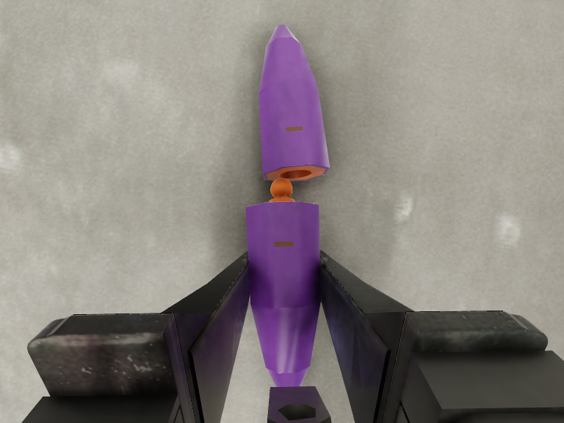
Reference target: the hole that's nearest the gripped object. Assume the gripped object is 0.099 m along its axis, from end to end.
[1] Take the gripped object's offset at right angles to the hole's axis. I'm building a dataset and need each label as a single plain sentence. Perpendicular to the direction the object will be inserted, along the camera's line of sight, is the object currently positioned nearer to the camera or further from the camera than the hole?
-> It is positioned nearer to the camera.
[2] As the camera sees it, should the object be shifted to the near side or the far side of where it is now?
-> the far side
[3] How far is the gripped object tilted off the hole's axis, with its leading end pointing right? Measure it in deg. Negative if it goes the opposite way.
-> 3
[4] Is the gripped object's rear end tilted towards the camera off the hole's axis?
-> yes
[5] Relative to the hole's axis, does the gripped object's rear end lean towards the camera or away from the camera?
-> towards
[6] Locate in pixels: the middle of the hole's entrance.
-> [295, 174]
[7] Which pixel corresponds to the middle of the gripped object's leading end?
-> [281, 178]
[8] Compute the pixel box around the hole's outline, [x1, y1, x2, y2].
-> [279, 170, 311, 177]
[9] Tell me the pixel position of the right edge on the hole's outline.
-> [311, 172]
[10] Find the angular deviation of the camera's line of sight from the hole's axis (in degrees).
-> 77°
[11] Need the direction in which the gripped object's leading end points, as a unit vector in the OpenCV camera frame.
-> [-0.03, -0.99, 0.15]
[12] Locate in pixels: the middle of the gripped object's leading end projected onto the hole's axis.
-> [296, 180]
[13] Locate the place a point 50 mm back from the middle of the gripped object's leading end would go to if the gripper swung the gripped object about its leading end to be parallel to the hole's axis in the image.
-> [290, 280]
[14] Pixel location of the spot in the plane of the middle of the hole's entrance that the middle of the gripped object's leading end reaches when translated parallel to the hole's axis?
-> [280, 172]
